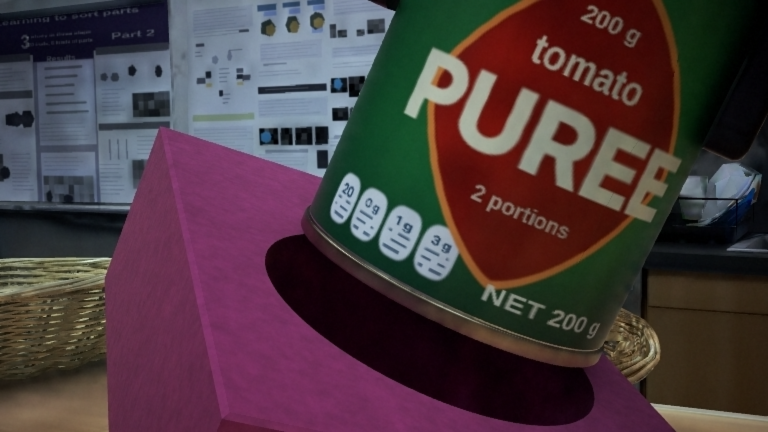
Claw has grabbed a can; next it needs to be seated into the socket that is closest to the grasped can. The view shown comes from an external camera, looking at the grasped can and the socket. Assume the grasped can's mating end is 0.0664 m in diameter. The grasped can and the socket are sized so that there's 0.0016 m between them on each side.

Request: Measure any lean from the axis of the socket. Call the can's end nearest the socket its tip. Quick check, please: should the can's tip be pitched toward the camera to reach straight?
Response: No
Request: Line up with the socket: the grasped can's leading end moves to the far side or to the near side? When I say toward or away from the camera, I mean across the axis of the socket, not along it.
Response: near side
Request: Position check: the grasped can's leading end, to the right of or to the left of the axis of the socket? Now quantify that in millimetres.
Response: 0.3 mm right
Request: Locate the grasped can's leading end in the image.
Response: (448, 286)
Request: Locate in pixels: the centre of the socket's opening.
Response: (431, 318)
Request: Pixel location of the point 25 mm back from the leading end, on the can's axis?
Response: (500, 175)
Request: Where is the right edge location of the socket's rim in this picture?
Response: (594, 397)
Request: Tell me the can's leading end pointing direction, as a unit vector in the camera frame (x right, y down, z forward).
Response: [-0.40, 0.90, 0.17]
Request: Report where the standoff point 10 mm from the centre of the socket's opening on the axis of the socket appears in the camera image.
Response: (452, 274)
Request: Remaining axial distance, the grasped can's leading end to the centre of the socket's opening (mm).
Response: 4.4 mm
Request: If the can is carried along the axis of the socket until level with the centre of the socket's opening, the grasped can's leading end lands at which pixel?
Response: (440, 304)
